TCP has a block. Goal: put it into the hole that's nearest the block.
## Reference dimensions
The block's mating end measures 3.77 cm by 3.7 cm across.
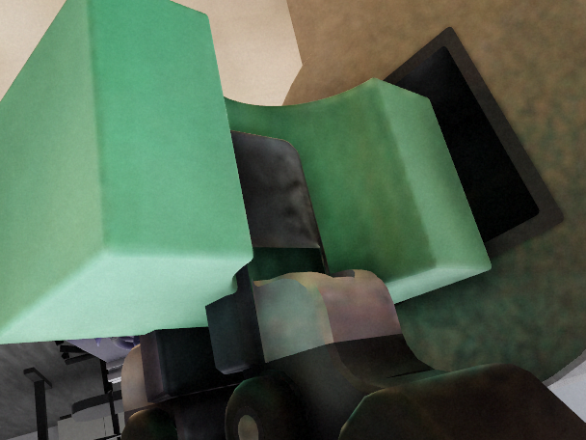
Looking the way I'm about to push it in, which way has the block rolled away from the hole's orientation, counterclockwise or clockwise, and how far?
Clockwise, 6°.

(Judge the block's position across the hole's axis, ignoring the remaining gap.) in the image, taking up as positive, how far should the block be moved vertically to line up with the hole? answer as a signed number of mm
+8.8 mm

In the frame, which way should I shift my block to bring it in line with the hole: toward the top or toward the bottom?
top

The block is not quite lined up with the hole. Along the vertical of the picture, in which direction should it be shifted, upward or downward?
Upward

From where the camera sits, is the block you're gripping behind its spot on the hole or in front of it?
Behind

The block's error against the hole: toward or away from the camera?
Away

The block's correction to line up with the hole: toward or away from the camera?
Toward
